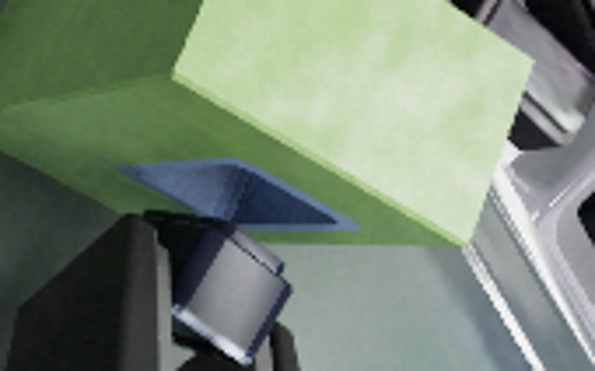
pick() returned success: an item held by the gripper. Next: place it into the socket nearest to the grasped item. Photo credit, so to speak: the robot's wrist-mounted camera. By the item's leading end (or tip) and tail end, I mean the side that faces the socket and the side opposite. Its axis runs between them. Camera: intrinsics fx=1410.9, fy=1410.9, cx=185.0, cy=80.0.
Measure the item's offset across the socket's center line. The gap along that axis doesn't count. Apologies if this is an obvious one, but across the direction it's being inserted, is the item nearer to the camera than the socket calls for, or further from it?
further

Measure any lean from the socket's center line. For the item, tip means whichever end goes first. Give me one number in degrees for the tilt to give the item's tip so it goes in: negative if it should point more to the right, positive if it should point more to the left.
+9°
